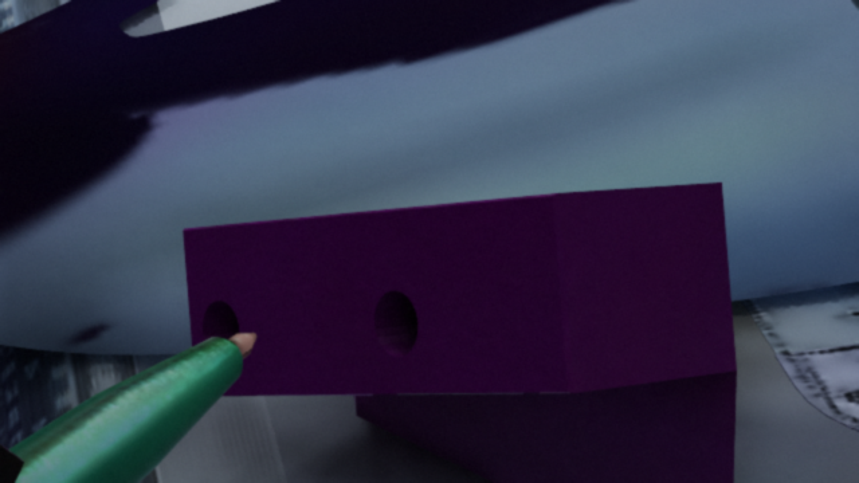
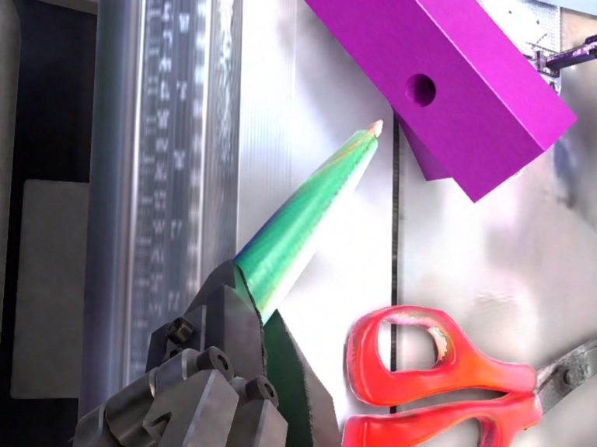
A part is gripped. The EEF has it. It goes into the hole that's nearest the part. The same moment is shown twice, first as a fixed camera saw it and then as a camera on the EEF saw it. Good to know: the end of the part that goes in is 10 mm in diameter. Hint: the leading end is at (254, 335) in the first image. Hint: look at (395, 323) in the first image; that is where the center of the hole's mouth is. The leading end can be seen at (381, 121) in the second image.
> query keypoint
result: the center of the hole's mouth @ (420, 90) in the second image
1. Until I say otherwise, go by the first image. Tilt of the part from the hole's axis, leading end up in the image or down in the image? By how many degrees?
21 degrees up
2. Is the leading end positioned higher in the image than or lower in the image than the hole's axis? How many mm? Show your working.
Leading end at (254, 335), hole at (395, 323)
Gap along the axis ≈ 32.9 mm
Pushed straight in, it lands at (406, 319)
Its miss has a component of 3.2 px up in the image
Scale that way ≈ 5.79 px/mm
Offset = 3.2 / 5.79 = 0.6 mm
=> 0.6 mm higher
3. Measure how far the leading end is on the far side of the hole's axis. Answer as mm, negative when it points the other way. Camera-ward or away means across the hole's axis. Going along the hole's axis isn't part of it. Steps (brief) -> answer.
The first image: leading end at (254, 335), hole at (395, 323)
The second image: leading end at (381, 121), hole at (420, 90)
Let g be the gap along the axis, d the offset away from the first image's camera, and s the offset downward in the first image
s ≈ -0.6 mm
In the first image it looks 23.3 mm out along the axis: 0.76 g + 0.65 d = 23.3
In the second image it looks 2.6 mm across the axis (down is positive): -0.96 d + 0.28 s = 2.6
Solving: g = 33.1 mm, d = -2.9 mm
=> -2.9
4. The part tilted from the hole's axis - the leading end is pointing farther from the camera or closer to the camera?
farther
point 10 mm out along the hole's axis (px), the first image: (351, 328)
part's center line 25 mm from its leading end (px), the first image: (165, 401)
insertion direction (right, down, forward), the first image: [0.75, -0.06, 0.66]
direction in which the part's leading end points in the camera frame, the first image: [0.50, -0.38, 0.78]
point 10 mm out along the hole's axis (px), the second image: (407, 97)
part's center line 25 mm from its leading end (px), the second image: (339, 175)
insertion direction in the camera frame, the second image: [0.56, -0.38, 0.74]
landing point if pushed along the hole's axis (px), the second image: (426, 95)
